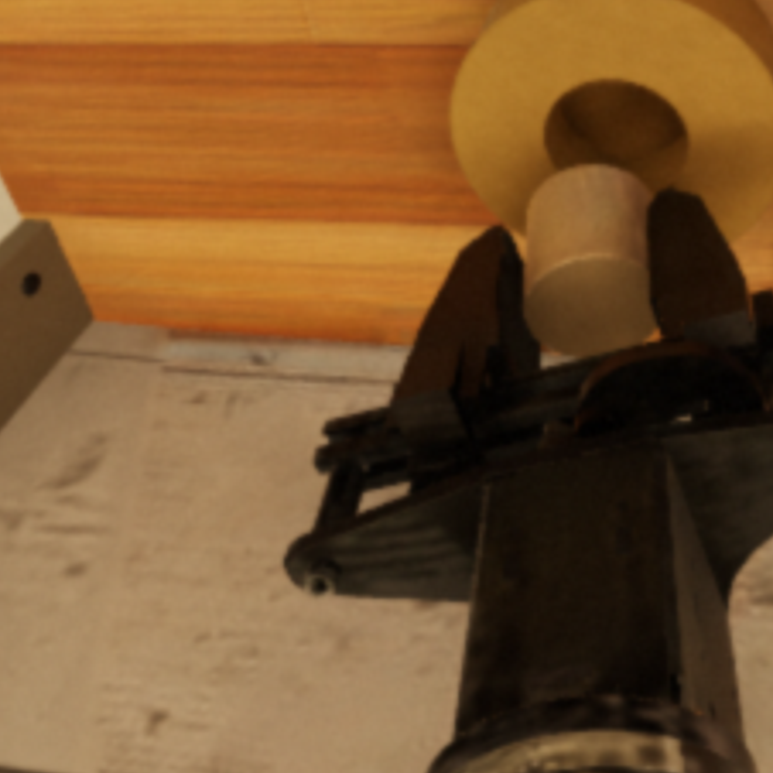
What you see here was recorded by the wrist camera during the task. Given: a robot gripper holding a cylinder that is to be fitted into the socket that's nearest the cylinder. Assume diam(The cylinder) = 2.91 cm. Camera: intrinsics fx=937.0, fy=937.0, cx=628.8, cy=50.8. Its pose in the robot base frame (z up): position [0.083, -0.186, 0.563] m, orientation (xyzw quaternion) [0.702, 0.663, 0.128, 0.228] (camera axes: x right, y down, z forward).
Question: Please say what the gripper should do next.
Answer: Swing the cylinder's rear end 10 deg to the left, pivoting on its leading end. Shift the cylinder 14.9 mm nearer to the camera. Then guide it straight in.
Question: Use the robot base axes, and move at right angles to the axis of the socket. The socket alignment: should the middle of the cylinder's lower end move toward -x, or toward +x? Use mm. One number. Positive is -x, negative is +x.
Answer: 13.8
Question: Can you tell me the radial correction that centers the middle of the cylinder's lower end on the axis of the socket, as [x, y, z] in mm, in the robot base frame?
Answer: [-13.8, 5.7, 0.0]
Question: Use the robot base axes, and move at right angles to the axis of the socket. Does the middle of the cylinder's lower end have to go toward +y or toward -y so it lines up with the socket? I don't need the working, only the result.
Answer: +y
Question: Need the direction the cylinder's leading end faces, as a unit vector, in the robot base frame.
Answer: [-0.05, -0.18, -0.98]
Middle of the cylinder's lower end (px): [592, 213]
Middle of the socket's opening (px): [615, 142]
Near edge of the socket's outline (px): [630, 81]
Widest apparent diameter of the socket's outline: 147 px
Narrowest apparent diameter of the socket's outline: 119 px
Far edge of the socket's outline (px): [602, 198]
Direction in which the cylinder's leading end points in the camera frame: [-0.06, -0.52, 0.85]
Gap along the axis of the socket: 8.4 mm
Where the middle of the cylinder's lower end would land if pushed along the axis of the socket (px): [597, 190]
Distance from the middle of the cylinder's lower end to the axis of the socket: 15.0 mm
